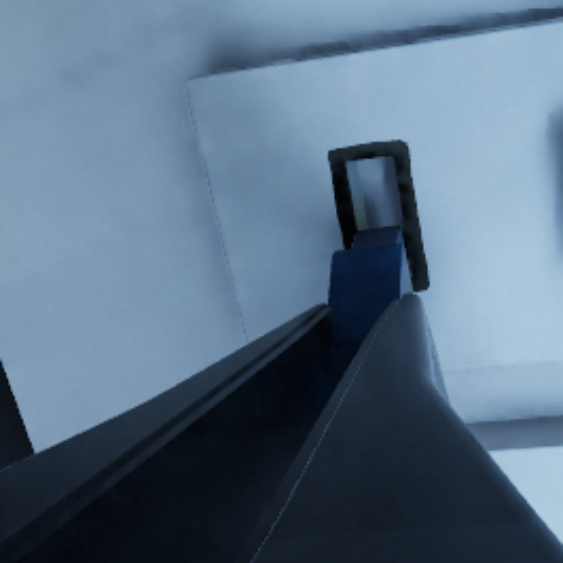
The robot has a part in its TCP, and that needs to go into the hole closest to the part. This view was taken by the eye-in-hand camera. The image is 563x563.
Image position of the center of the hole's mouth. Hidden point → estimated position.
[379, 221]

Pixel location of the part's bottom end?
[390, 284]

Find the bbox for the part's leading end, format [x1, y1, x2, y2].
[356, 224, 421, 339]

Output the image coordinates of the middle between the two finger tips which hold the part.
[372, 323]

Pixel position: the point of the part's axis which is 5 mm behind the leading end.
[386, 299]

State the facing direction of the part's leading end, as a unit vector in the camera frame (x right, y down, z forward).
[0.09, -0.41, 0.91]

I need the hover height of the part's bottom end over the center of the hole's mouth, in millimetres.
3.4 mm

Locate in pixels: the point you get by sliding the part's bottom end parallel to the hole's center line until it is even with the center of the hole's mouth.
[392, 275]

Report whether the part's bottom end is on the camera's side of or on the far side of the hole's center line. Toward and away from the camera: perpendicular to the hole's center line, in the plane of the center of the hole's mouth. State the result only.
Far side

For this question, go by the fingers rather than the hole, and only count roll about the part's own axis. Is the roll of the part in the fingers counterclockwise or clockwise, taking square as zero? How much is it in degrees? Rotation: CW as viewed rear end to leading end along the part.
0°

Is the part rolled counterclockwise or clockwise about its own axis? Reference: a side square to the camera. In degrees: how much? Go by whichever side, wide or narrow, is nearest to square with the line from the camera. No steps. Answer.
Counterclockwise, 22°

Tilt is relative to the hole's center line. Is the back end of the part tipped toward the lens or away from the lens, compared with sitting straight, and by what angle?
Away from the lens, 4°

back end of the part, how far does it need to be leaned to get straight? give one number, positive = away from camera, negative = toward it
-4°

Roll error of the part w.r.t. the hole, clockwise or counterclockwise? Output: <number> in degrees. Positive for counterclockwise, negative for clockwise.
1

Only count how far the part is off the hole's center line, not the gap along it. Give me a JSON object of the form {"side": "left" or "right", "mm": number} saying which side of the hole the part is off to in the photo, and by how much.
{"side": "right", "mm": 4.7}

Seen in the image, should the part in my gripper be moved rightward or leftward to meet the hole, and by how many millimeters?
Leftward, 4.7 mm
